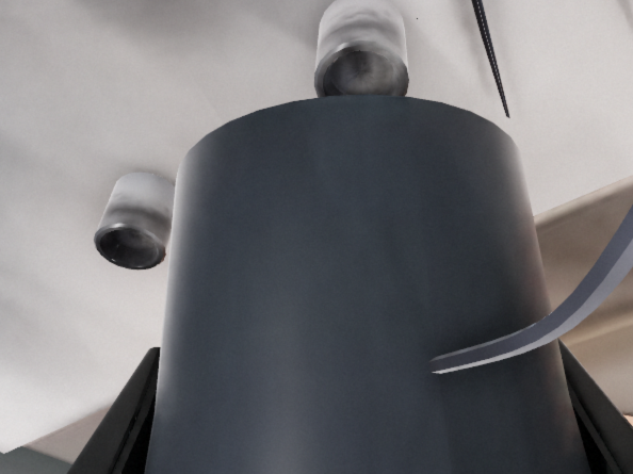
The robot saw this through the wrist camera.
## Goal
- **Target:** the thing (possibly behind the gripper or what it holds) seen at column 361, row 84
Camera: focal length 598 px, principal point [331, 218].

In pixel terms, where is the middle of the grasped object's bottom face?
[348, 189]
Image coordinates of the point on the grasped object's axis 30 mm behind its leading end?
[359, 387]
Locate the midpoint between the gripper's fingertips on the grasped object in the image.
[357, 408]
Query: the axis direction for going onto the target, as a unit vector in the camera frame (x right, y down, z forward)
[0.04, -0.73, 0.68]
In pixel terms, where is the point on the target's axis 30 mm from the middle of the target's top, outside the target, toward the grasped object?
[360, 197]
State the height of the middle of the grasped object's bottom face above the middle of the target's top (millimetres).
27.7 mm
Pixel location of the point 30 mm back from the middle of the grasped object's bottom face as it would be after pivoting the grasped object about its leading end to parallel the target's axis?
[344, 359]
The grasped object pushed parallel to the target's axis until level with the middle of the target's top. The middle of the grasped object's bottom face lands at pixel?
[351, 86]
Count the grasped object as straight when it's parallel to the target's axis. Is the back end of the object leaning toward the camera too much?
No
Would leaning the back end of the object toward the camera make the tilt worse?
No
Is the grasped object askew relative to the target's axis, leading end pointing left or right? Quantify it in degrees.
left, 4 deg
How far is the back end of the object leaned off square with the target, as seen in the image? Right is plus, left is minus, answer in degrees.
4°
